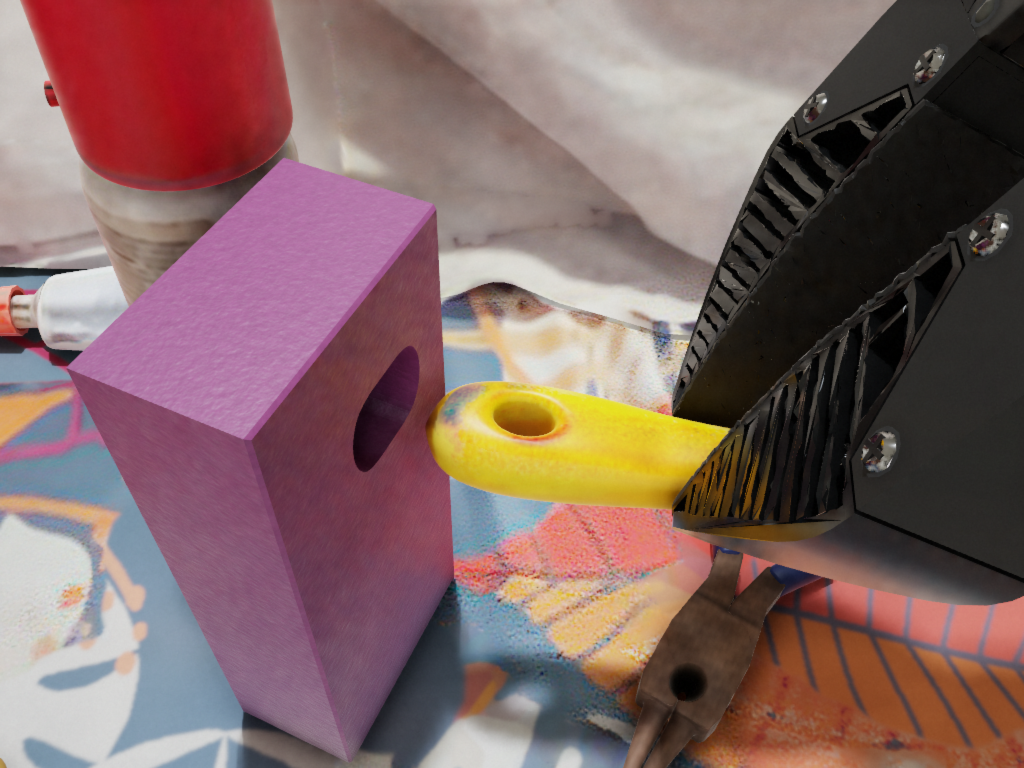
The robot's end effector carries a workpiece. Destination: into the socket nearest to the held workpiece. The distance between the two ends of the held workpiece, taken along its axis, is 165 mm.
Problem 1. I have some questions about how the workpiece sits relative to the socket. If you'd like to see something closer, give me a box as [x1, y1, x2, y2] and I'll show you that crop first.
[220, 270, 690, 740]
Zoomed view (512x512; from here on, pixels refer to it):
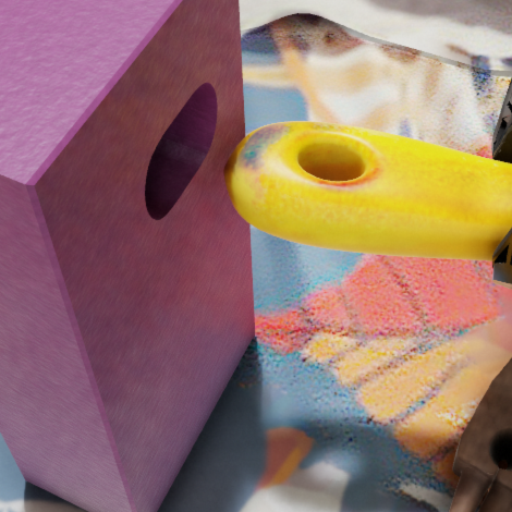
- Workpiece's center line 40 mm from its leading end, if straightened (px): (470, 262)

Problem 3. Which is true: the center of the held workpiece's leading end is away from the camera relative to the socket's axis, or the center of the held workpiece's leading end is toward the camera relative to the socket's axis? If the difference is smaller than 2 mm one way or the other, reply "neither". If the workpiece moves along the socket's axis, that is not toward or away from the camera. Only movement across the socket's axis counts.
Away
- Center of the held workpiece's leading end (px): (223, 169)
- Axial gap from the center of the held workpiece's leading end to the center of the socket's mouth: 2.0 mm
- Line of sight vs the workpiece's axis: 86 degrees
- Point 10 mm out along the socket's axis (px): (246, 175)
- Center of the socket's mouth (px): (183, 151)

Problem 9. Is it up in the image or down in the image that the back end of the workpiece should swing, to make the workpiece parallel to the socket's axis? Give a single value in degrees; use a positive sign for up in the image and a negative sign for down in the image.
-12

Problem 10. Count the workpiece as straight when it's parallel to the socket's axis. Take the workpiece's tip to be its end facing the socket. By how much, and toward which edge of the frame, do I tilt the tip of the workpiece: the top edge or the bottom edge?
12° toward the top edge
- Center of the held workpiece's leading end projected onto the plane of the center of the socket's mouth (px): (212, 165)
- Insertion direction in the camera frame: [-0.91, -0.32, 0.25]

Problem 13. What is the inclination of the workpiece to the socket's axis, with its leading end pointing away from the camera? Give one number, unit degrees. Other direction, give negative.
-14

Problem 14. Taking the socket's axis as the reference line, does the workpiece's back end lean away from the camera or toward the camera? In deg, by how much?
Away, 14 degrees
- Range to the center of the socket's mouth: 14.4 cm
